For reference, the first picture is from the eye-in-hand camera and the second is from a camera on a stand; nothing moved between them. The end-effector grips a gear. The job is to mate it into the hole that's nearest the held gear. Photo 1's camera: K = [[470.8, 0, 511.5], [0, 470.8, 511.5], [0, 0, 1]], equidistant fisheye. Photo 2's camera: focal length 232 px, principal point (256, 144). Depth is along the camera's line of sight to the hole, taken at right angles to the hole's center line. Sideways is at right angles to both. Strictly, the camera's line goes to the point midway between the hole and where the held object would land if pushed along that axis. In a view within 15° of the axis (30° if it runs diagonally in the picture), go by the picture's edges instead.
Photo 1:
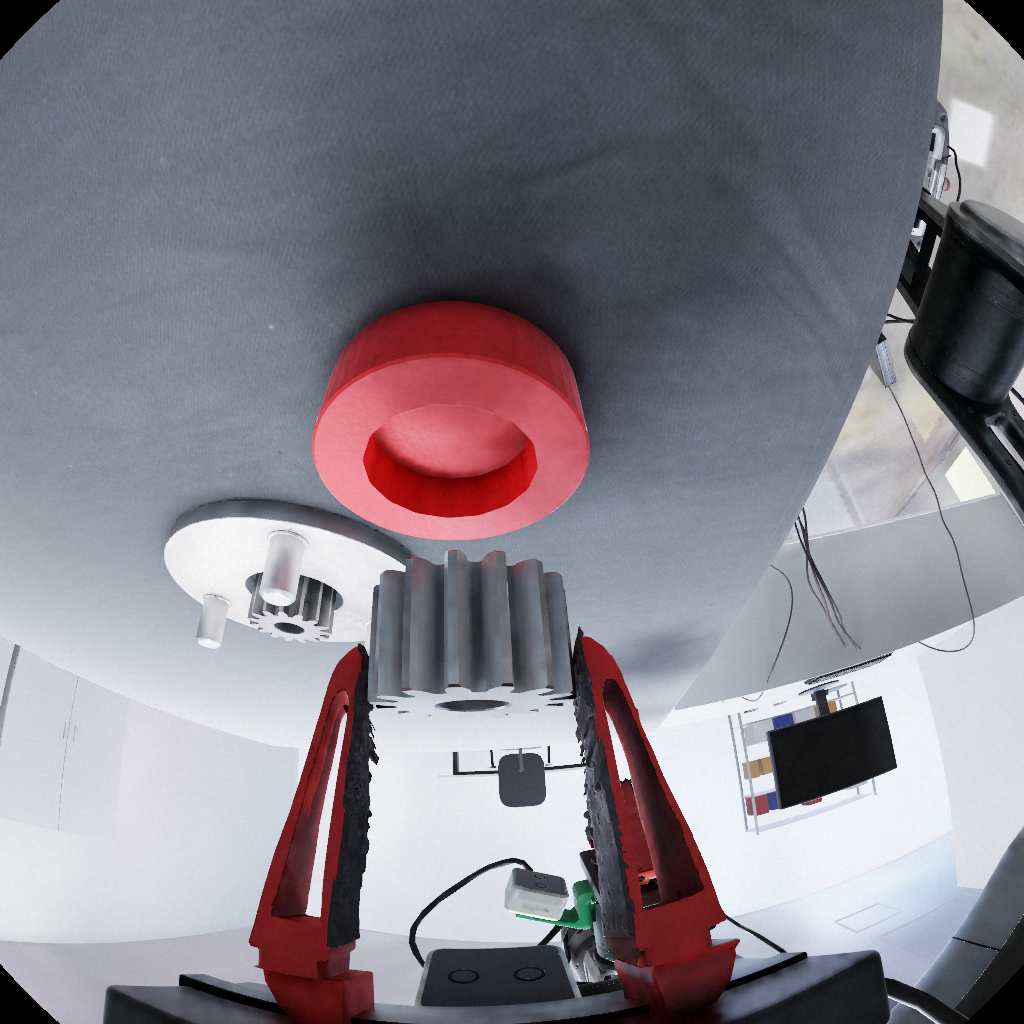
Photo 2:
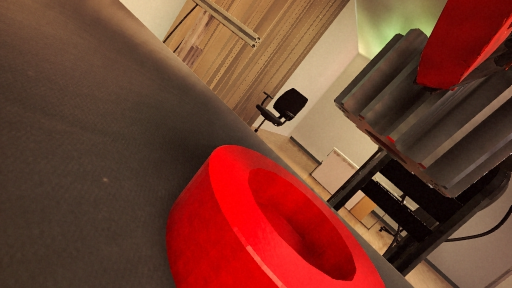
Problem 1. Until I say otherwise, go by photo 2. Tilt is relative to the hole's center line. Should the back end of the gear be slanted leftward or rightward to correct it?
It should be slanted leftward.
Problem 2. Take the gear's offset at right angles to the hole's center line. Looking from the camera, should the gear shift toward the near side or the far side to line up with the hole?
Near side
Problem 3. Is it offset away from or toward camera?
Away
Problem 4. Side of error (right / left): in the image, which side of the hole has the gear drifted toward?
Right
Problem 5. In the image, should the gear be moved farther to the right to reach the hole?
No
